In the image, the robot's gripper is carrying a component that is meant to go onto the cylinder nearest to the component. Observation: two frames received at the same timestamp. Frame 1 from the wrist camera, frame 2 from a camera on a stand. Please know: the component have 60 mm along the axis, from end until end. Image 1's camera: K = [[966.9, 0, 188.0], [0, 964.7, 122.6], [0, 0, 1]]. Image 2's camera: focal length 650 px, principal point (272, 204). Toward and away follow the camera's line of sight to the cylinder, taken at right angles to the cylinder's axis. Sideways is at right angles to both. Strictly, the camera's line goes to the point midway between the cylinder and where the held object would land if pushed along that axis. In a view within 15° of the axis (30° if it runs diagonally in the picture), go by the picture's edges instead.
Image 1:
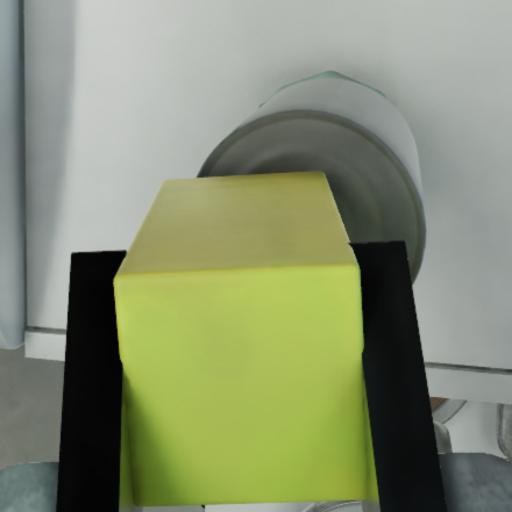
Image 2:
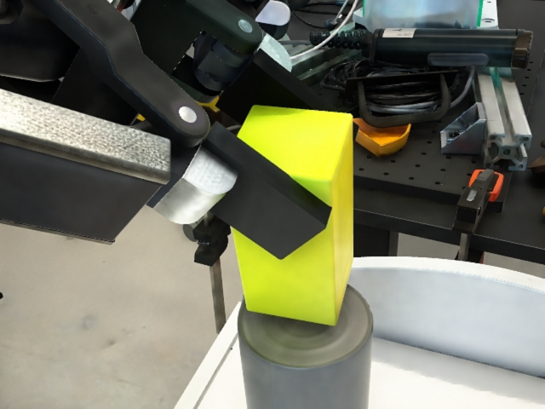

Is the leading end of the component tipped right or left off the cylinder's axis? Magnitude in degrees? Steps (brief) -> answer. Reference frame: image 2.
Leading end at (301, 284)
50 mm back along its center line: (291, 168)
If it were straight, that would be at (297, 153)
The difference has a component of 6.5 px left
At about 3.55 px/mm, that's 6.5 / 3.55 = 1.8 mm
Its rear end leans asin(1.8 / 50) = 2° that way, so its leading end points right
Answer: Right, 2°
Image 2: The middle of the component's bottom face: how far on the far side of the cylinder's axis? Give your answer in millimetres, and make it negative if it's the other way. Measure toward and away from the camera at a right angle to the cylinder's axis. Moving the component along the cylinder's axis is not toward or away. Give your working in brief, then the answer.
Image 2: leading end at (301, 284), cylinder at (302, 316)
Image 1: leading end at (247, 254), cylinder at (301, 232)
Let g be the gap along the axis, d the offset away from image 2's camera, and s the offset to the right in image 2
s ≈ -0.1 mm
In image 2 it looks 10.2 mm out along the axis: 0.71 g + 0.7 d = 10.2
In image 1 it looks -7.4 mm across the axis (right is positive): -0.77 d - 0.64 s = -7.4
Solving: g = 4.8 mm, d = 9.7 mm
Answer: 9.7
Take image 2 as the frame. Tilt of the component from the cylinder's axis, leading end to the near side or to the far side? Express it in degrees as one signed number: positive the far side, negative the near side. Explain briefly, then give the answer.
If it were straight, the component would be seen about 48° from end-on
It's seen about 40° from end-on
Its rear end leans 48 - 40 = 8° to the near side, so its leading end points to the far side
Answer: 8
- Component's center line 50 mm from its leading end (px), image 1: (244, 357)
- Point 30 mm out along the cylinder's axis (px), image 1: (281, 281)
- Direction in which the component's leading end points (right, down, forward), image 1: [0.07, -0.13, 0.99]
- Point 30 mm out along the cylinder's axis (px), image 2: (300, 242)
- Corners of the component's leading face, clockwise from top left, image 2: (271, 246), (353, 259), (336, 327), (246, 311)
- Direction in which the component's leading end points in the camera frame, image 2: [0.09, 0.73, 0.68]
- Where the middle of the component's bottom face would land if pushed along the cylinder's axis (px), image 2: (301, 295)
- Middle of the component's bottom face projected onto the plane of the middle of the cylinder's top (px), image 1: (251, 247)
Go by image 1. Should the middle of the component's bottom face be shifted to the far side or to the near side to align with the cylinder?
Near side
